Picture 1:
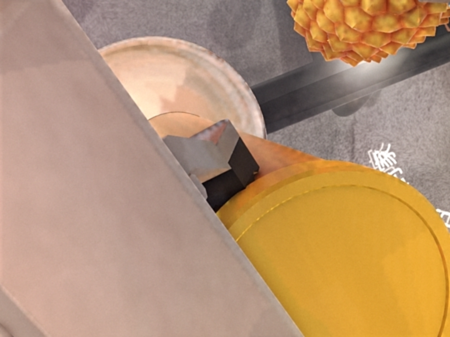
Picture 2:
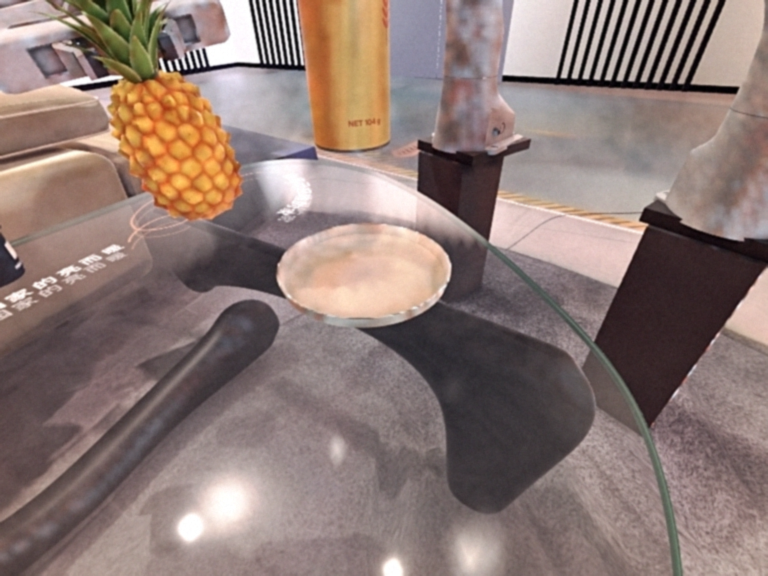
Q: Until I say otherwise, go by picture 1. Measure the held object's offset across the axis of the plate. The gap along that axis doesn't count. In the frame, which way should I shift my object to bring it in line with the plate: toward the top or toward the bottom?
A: bottom
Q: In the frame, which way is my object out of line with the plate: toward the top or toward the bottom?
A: top
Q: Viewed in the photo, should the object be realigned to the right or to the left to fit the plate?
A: Right
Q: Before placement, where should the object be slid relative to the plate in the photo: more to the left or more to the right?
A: It should be slid more to the right.
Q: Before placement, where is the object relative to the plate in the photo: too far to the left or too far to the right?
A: It's too far to the left.
